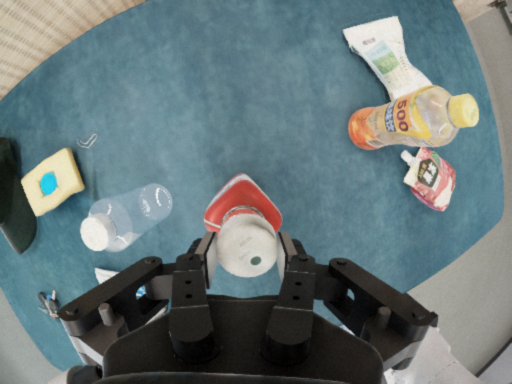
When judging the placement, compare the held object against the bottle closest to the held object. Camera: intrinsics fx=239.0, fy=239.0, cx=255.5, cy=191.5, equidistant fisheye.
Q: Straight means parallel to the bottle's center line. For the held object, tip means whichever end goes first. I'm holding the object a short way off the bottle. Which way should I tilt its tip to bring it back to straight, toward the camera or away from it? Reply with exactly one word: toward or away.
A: away
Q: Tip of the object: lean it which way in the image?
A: Left
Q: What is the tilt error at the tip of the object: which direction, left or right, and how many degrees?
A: Right, 4.5°
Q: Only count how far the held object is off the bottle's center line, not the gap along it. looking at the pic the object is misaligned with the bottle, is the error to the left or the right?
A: to the right
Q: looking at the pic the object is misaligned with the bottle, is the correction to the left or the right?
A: to the left
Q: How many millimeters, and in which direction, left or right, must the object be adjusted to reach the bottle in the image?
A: 1.6 mm, left
